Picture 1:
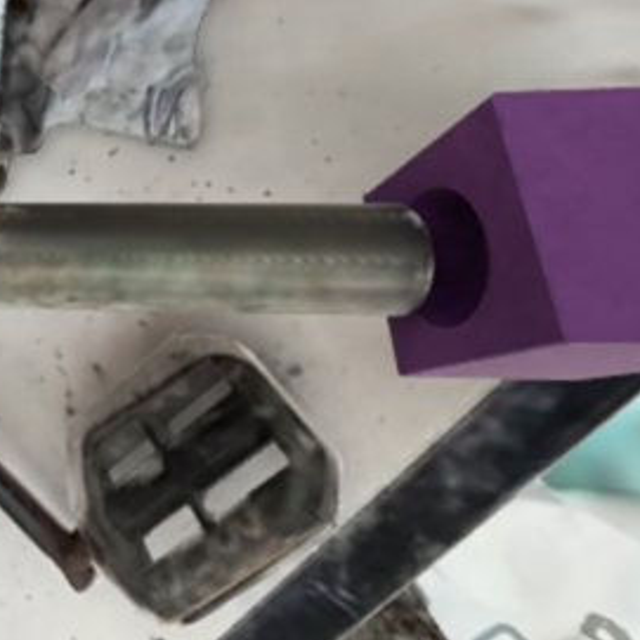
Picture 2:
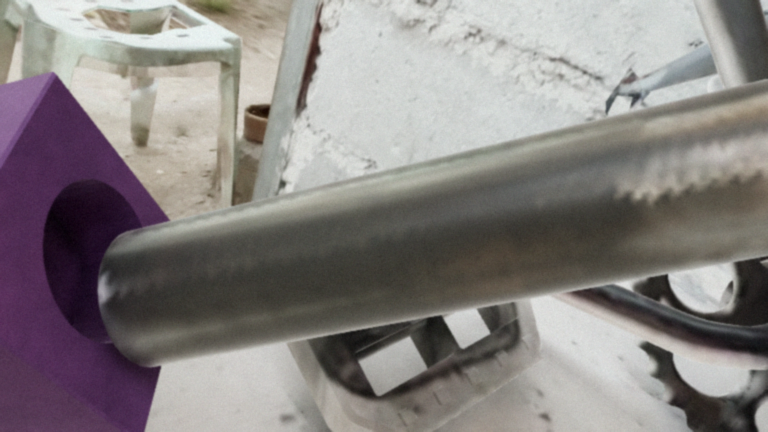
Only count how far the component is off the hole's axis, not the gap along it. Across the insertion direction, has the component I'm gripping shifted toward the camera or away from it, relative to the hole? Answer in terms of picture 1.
It has shifted away from the camera.
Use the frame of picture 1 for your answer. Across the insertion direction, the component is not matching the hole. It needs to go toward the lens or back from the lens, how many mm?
Toward the lens, 11 mm.
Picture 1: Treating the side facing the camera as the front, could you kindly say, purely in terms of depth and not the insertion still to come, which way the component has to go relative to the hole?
Toward the front
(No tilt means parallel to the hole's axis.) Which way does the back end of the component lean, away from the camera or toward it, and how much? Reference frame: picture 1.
Toward the camera, 2.7 degrees.
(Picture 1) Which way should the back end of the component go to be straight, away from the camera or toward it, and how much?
Away from the camera, 2.7 degrees.
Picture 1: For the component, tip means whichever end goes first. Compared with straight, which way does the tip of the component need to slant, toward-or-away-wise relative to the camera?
Toward the camera
